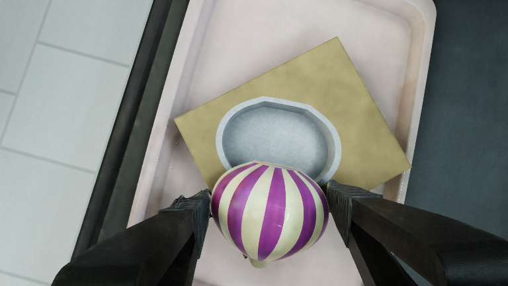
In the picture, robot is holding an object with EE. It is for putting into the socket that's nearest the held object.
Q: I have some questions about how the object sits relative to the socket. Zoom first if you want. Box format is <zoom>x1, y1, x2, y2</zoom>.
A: <zoom>150, 6, 430, 286</zoom>
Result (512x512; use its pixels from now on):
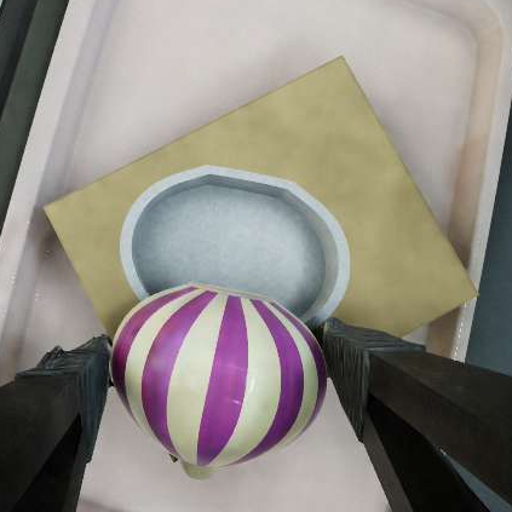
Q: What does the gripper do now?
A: Swing the object's tail end 5 deg toward the top of the picture, pivoting on its leading end. Shift the object 5.4 mm right and 29.9 mm toward the top of the picture. Then slide it straight in.
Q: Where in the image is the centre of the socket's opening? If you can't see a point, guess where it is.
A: (234, 258)
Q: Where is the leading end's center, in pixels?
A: (216, 369)
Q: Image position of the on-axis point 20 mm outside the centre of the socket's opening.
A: (242, 251)
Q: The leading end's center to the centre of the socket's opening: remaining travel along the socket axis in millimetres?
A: Unclear when looking along the axis: about 0 to 10 mm. A look from the side would help.
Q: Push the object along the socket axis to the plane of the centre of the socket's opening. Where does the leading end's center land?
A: (215, 368)
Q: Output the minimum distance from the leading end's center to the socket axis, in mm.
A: 30.4 mm
